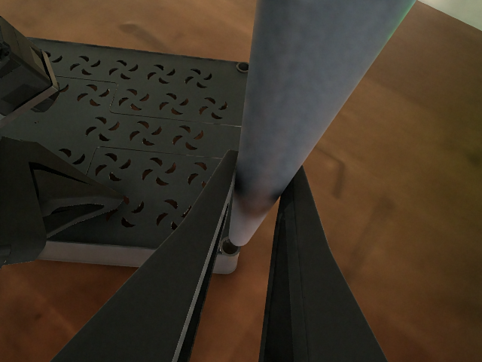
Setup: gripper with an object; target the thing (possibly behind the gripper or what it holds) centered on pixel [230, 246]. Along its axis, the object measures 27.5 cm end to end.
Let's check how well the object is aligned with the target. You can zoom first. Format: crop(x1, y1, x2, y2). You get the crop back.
crop(190, 180, 290, 280)
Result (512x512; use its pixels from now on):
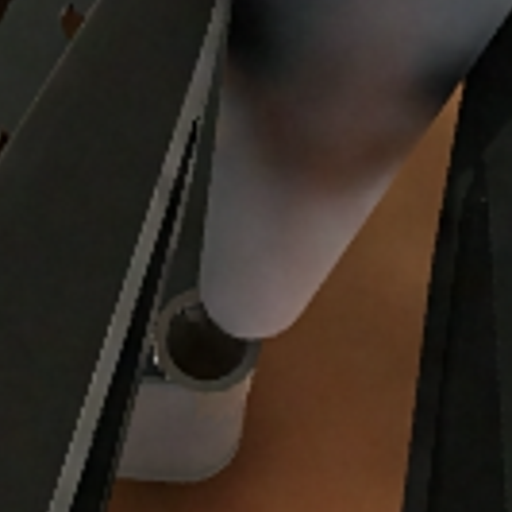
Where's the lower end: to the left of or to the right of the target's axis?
right
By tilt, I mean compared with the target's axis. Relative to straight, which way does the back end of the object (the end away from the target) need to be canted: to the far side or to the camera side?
Far side
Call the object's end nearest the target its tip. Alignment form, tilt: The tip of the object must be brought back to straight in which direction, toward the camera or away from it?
The tip must be brought back 11° toward the camera.
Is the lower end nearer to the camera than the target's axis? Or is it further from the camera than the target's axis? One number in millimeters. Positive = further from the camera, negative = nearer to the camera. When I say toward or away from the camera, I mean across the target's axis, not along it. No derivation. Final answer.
7
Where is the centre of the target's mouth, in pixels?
(207, 338)
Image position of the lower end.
(248, 297)
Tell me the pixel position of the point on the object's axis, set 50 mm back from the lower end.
(267, 245)
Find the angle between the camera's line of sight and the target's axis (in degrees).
16°
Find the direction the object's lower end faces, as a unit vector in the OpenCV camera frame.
[-0.06, 0.31, 0.95]
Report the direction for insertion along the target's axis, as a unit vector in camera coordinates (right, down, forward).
[-0.09, 0.47, 0.88]
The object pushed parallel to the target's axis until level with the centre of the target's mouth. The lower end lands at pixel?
(246, 304)
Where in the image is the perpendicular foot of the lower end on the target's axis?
(209, 331)
